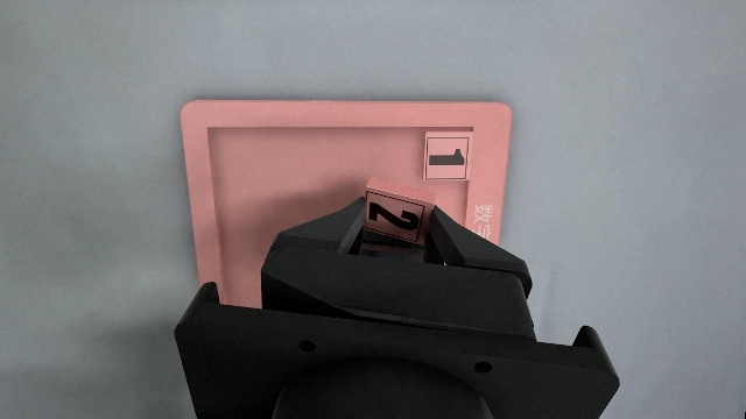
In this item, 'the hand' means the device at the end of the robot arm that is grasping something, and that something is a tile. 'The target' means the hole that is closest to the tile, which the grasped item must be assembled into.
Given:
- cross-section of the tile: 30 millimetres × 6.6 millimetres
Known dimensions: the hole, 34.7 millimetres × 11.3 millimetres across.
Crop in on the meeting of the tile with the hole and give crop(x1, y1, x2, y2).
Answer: crop(310, 190, 440, 320)
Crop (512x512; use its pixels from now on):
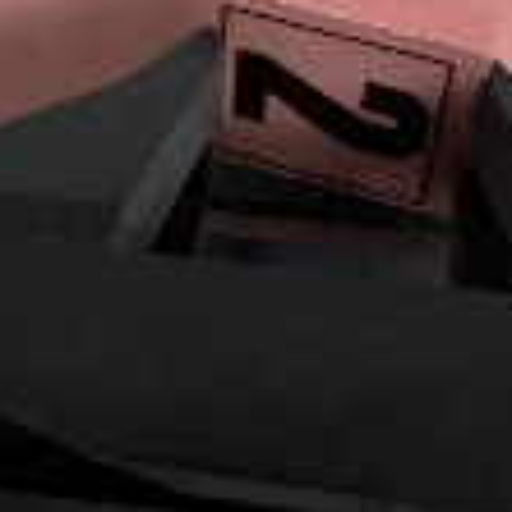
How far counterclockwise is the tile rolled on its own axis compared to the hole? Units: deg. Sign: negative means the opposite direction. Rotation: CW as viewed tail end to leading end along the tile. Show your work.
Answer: Across its leading end, its midline runs from [216, 135] to [455, 200]
Matched to the hole, that would run from [211, 154] to [458, 181]
So it's rolled about 11° clockwise
Answer: -11
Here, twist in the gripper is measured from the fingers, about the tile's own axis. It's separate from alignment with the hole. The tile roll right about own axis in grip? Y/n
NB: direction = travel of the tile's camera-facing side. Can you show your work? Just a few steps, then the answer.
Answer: Across its leading end, its midline runs from [216, 135] to [455, 200]
Square in the fingers, that would run from [211, 153] to [458, 181]
So it's rolled about 11° left
Answer: no
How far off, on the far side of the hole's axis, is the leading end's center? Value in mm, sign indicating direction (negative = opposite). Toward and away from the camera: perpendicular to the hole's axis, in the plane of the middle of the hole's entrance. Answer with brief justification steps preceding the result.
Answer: Leading end at [334, 167], hole at [327, 186]
Gap along the axis ≈ 6.8 mm
Pushed straight in, it lands at [328, 200]
Its miss has a component of 13.6 px toward the camera
Scale that way ≈ 6.4 px/mm
Offset = 13.6 / 6.4 = 2.1 mm
Answer: -2.1
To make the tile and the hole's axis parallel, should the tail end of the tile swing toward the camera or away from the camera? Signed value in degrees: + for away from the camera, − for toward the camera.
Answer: 0
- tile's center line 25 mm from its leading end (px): [356, 29]
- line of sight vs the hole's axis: 37°
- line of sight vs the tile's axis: 38°
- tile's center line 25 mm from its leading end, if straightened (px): [358, 31]
